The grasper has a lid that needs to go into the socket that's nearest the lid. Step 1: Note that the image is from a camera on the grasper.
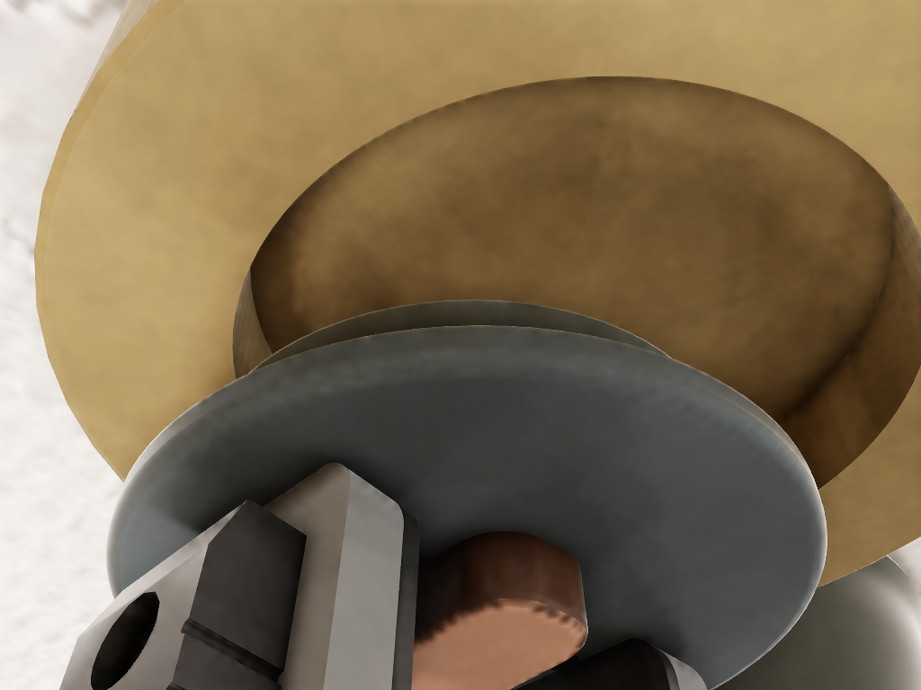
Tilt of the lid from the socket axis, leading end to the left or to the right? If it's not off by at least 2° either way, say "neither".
neither

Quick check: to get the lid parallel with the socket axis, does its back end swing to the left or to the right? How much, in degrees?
left, 1°

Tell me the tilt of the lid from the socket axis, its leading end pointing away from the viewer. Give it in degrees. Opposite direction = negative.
-1

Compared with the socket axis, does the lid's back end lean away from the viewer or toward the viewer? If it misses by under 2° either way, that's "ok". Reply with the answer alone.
ok

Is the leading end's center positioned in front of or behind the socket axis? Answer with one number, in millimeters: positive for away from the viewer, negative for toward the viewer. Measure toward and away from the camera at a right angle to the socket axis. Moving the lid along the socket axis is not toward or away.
4.6

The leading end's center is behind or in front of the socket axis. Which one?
behind
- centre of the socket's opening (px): (576, 380)
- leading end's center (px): (464, 486)
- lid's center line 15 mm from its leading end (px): (469, 629)
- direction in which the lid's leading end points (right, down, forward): [-0.03, -0.71, 0.70]
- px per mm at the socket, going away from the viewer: 7.0
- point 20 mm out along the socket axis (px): (597, 555)
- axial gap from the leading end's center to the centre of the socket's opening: 8.5 mm
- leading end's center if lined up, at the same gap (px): (584, 448)
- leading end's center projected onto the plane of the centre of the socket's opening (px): (463, 418)
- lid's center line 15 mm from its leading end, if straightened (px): (466, 628)
